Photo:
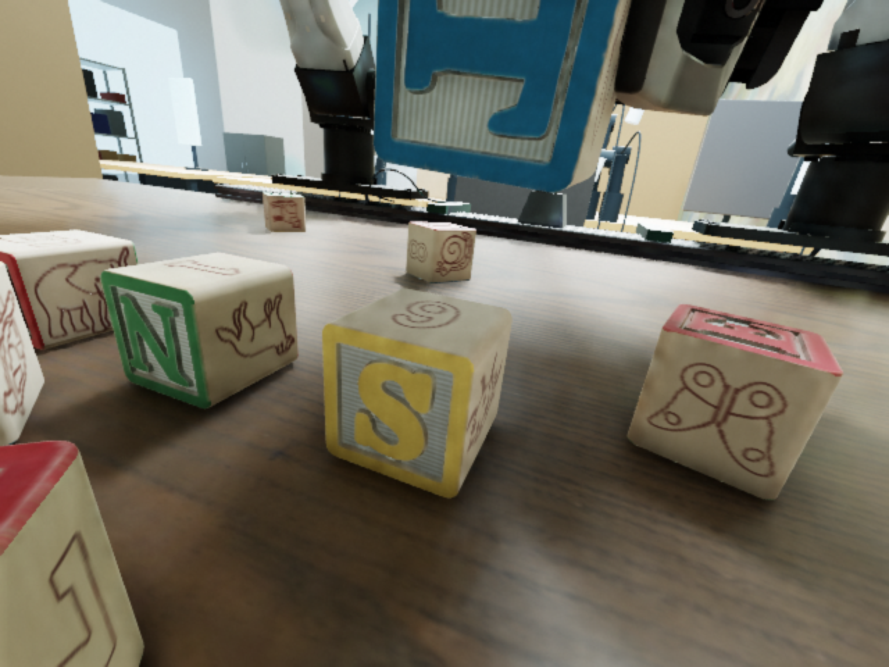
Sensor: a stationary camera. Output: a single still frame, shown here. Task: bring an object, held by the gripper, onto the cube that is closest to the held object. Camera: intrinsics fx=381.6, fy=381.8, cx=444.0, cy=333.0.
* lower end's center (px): x=494, y=173
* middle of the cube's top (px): x=427, y=314
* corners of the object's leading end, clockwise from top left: x=372, y=160, x=451, y=159, x=590, y=183, x=566, y=196
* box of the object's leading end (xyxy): [372, 159, 590, 196]
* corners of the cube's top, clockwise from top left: x=321, y=321, x=399, y=286, x=512, y=308, x=472, y=358
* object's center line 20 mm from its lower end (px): x=519, y=29
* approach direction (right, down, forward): [-0.09, 0.92, 0.37]
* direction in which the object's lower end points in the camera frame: [-0.12, 0.88, 0.47]
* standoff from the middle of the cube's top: 27.4 mm
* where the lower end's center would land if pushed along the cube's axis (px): x=475, y=321
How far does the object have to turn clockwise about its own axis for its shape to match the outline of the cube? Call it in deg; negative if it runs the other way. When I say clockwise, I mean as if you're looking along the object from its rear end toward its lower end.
-2
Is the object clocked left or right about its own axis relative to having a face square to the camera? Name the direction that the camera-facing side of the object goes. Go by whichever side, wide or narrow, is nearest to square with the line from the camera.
left
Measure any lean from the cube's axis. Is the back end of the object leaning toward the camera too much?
Yes
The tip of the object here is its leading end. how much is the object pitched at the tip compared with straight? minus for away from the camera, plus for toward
-6°
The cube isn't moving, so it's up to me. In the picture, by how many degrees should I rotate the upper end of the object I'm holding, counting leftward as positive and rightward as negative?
2°
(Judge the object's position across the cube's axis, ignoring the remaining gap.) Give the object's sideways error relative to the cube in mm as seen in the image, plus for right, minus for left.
+9.8 mm
